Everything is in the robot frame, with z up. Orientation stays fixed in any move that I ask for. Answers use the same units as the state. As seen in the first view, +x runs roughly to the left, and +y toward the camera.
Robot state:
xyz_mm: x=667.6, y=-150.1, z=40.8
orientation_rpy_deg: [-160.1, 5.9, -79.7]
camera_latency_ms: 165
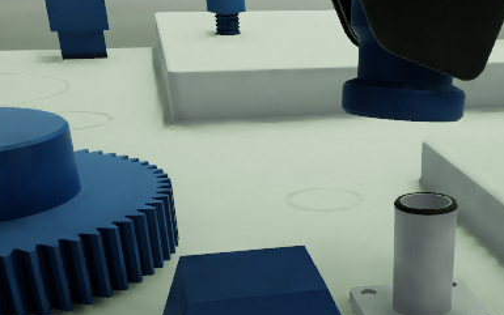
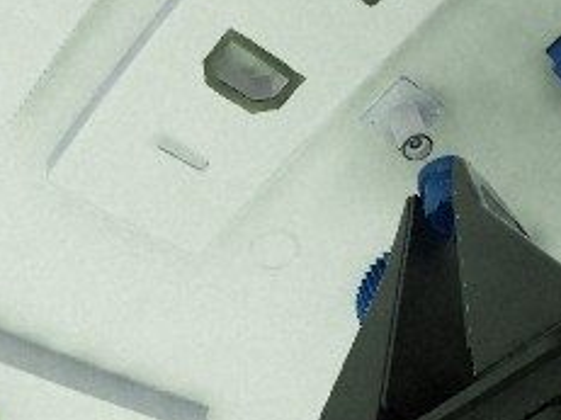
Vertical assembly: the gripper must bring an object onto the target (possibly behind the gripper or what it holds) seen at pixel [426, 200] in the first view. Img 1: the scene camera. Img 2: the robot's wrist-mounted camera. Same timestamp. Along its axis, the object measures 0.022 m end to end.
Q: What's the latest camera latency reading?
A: 165 ms
